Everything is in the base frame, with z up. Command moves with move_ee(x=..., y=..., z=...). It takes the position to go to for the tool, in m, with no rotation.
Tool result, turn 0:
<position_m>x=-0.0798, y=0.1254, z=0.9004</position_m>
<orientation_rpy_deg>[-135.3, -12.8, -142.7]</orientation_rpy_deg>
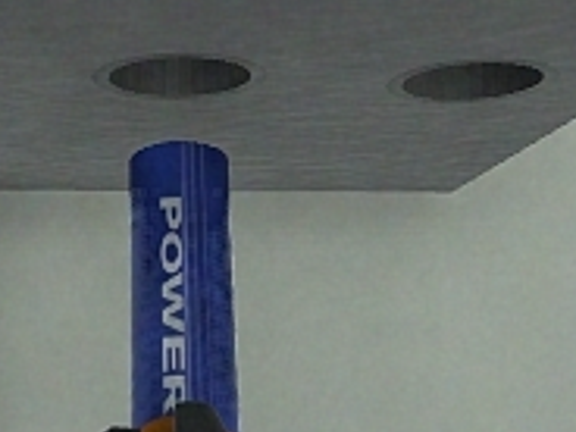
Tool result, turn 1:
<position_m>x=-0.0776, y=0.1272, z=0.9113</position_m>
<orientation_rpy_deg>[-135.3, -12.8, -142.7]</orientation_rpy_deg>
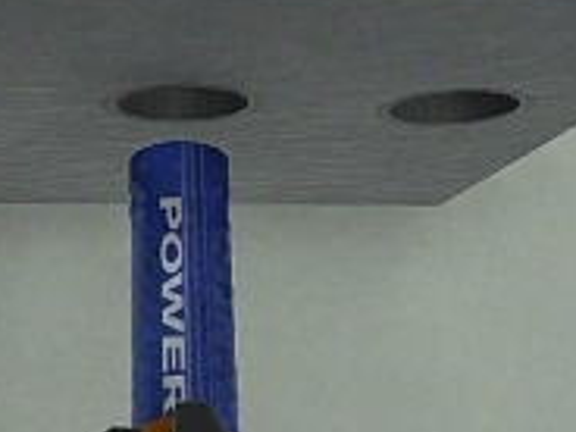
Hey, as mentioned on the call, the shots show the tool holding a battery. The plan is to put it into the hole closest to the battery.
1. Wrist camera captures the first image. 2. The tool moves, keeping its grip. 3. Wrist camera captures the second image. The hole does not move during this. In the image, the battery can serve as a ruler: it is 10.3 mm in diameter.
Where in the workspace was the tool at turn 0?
x=-0.0798, y=0.1254, z=0.9004
